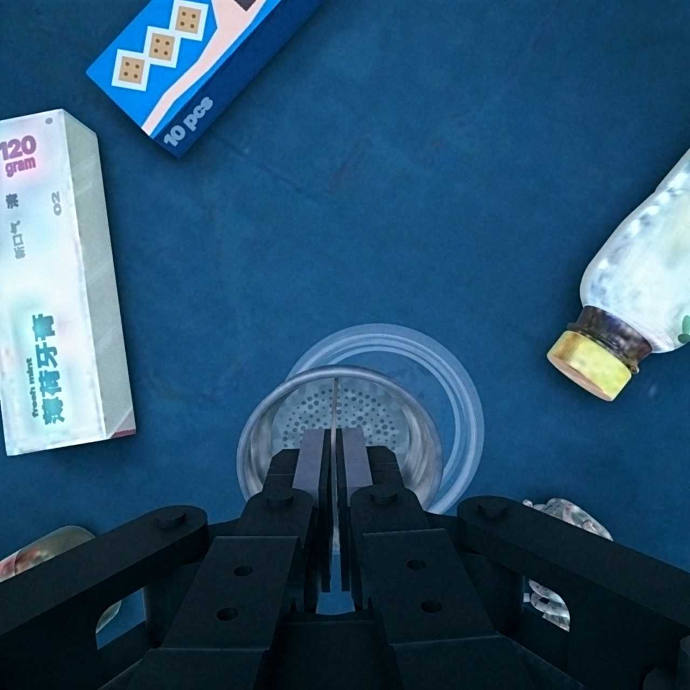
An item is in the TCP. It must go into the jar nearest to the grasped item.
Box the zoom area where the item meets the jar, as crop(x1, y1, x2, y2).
crop(140, 220, 550, 630)
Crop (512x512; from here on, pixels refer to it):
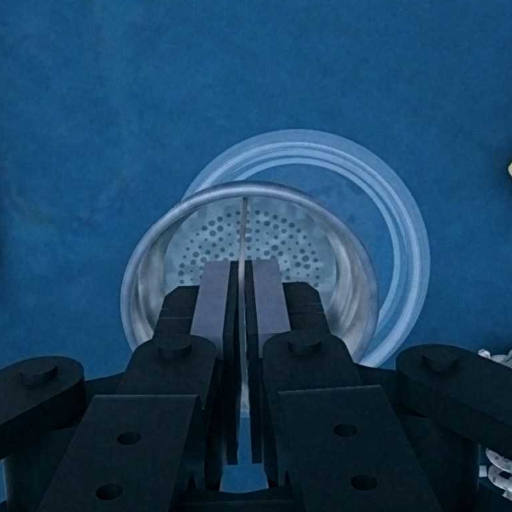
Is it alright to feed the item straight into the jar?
Not yet. Tilt the item's tail end 6° to the left and 19° toward the top of the picture, pivoting on its leading end. Shift the item 8.7 mm to the right. Then push it straight in.
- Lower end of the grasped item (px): [249, 274]
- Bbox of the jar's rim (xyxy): [180, 155, 408, 384]
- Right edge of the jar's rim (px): [409, 270]
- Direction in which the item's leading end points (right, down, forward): [-0.02, -0.31, 0.95]
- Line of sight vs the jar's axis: 7°
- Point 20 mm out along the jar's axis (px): [287, 279]
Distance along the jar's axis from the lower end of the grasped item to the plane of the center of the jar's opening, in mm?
Unclear when looking along the axis: roughly 1 to 20 mm. A look from the side would settle it.
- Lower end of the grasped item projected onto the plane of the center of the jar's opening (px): [255, 268]
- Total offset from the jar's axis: 8.7 mm
